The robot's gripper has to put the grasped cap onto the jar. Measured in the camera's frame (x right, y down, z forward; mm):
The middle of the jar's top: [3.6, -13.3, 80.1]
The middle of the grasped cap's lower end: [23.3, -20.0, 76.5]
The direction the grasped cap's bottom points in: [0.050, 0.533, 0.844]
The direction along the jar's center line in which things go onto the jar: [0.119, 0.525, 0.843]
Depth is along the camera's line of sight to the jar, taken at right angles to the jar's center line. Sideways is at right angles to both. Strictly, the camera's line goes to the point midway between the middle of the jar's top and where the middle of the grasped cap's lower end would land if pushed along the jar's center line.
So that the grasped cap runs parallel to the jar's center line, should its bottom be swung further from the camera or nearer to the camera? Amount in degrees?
1 degree further
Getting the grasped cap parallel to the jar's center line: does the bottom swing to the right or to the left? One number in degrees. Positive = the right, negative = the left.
4
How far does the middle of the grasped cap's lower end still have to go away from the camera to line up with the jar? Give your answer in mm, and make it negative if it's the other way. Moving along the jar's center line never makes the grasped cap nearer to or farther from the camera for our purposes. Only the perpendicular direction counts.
-6.1
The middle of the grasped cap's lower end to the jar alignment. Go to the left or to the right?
Left
